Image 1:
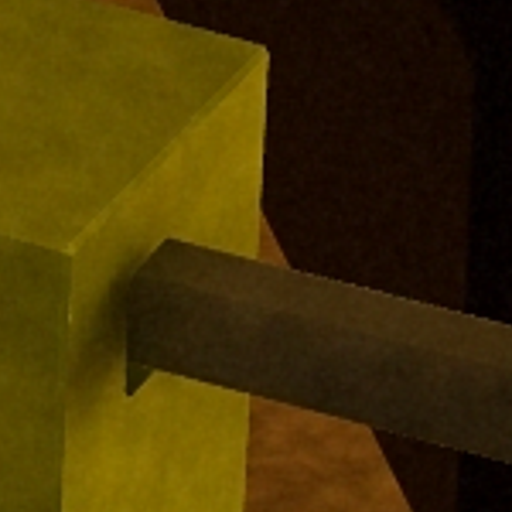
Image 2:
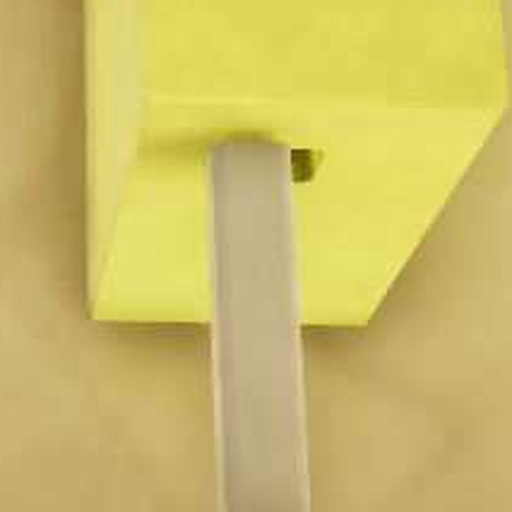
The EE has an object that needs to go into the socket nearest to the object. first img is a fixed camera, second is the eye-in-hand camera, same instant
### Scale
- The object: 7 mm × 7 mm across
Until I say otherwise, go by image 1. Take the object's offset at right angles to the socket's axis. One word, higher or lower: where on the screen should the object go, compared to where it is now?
lower
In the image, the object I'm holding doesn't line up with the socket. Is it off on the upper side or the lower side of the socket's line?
upper
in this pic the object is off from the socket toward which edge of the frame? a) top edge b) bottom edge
a
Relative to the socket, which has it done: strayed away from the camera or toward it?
toward
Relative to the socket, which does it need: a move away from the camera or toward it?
away
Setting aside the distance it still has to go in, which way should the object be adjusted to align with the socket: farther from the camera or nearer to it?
Farther
